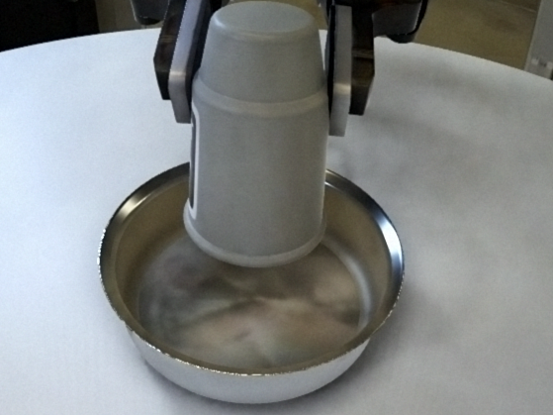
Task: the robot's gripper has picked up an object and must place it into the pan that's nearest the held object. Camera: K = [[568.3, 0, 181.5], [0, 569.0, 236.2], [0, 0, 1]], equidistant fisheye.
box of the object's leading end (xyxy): [185, 179, 324, 270]
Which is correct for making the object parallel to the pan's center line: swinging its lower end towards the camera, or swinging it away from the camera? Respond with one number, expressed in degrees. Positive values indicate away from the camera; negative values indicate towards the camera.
2
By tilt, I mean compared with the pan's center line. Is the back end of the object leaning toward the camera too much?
No
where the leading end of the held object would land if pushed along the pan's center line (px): (254, 227)
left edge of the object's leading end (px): (185, 217)
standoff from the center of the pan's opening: 2.8 mm
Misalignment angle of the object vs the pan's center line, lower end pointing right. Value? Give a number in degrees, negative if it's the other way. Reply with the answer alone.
-1
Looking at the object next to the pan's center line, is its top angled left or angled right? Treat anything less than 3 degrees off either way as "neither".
neither
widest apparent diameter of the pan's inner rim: 297 px
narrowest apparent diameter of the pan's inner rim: 214 px
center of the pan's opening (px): (252, 243)
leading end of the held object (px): (254, 220)
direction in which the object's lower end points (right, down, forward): [0.03, 0.74, 0.67]
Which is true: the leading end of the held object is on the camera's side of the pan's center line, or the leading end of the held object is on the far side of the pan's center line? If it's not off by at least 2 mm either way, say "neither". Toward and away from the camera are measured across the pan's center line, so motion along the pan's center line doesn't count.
far side
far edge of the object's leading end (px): (256, 179)
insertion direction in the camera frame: [0.06, 0.72, 0.69]
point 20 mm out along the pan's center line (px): (254, 195)
